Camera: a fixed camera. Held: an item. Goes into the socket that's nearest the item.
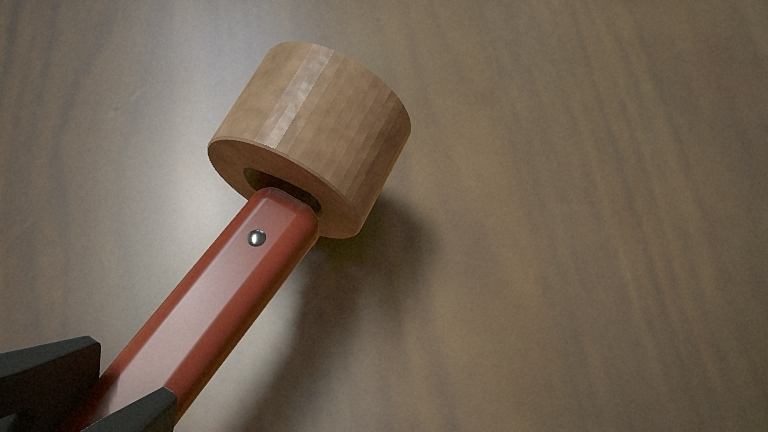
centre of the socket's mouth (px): (282, 192)
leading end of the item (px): (296, 203)
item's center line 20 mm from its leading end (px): (243, 270)
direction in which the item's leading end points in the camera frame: [0.53, -0.74, 0.42]
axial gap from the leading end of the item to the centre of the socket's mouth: 1.3 mm
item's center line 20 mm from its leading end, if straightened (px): (253, 278)
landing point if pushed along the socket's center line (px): (299, 198)

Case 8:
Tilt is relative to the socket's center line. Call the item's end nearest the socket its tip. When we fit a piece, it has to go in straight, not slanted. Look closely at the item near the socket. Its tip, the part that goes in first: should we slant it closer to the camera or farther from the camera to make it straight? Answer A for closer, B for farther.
A

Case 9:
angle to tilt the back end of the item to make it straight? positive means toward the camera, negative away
-2°

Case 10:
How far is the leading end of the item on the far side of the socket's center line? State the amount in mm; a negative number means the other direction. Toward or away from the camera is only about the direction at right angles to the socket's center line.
-1.8

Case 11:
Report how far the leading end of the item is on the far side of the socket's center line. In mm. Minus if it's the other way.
-1.8

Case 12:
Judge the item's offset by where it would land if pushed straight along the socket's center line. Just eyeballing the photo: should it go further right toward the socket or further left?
It should go further left.

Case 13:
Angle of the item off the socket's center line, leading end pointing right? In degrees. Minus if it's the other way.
8

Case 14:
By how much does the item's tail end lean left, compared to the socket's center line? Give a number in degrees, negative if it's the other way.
8
